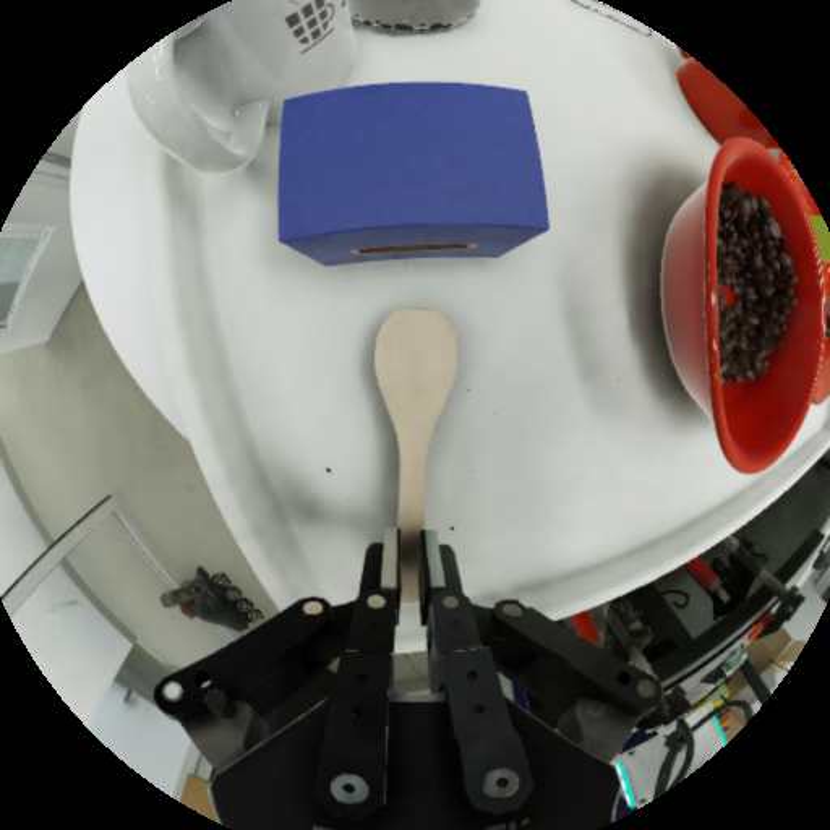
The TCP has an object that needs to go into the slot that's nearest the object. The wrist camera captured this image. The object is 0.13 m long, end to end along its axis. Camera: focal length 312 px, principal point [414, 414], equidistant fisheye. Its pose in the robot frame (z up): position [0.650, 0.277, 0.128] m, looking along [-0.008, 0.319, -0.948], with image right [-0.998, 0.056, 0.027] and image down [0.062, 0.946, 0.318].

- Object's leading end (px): [417, 307]
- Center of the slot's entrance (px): [414, 248]
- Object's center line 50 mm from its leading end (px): [413, 443]
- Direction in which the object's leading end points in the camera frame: [0.03, -0.98, -0.18]
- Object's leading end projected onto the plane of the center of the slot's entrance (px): [414, 254]
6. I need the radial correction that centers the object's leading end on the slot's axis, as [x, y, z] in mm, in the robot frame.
[0.4, 0.0, 11.7]
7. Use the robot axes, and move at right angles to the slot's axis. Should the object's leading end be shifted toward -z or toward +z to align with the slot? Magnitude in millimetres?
Can't tell exactly from this view: somewhere between 5.0 mm +z and 16.0 mm +z. A closer look or another angle would help.
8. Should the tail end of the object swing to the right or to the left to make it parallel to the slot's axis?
Right
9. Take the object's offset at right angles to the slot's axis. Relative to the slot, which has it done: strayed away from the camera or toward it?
away
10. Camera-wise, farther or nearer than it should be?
Farther
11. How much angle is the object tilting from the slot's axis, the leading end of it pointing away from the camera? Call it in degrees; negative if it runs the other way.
8
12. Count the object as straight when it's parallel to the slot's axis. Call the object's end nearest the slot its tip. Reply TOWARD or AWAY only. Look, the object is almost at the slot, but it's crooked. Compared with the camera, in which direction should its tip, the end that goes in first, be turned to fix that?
TOWARD
